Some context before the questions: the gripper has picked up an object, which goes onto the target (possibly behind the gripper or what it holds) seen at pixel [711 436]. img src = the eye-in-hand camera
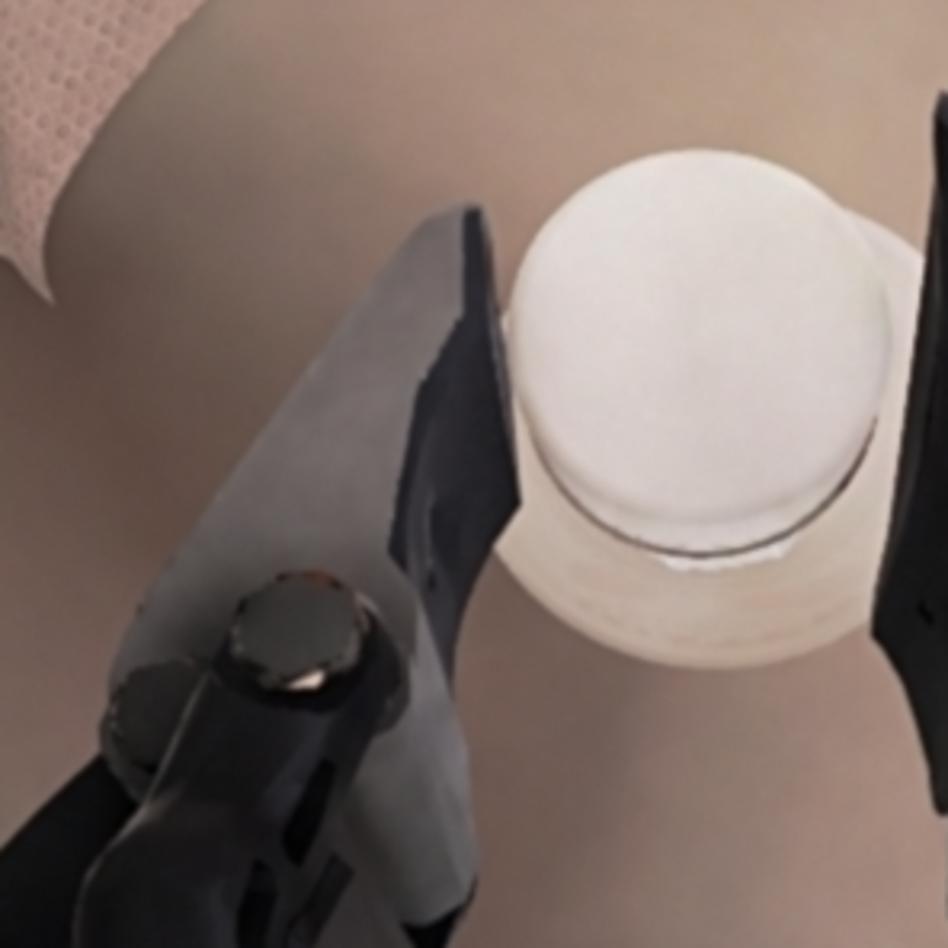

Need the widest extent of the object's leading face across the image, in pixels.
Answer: 356
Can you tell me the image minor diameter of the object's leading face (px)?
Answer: 345
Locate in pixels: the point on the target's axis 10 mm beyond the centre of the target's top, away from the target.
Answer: (712, 442)
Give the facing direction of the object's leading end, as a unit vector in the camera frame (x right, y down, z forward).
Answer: [-0.02, 0.30, 0.95]
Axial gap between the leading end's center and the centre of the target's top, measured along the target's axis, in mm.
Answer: Unclear from nearly end-on: roughly 2 to 18 mm. A side view would settle it.
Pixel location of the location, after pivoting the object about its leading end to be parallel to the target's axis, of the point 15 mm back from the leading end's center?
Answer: (701, 386)
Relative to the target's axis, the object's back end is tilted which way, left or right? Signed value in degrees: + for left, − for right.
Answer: 1
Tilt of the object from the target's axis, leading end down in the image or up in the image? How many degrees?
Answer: 13 degrees down
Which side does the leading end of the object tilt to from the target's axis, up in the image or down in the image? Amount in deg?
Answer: 13 degrees down
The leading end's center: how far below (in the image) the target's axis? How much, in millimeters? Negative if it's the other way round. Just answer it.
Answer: -5.2
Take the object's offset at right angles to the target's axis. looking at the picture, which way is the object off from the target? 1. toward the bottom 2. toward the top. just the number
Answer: 2
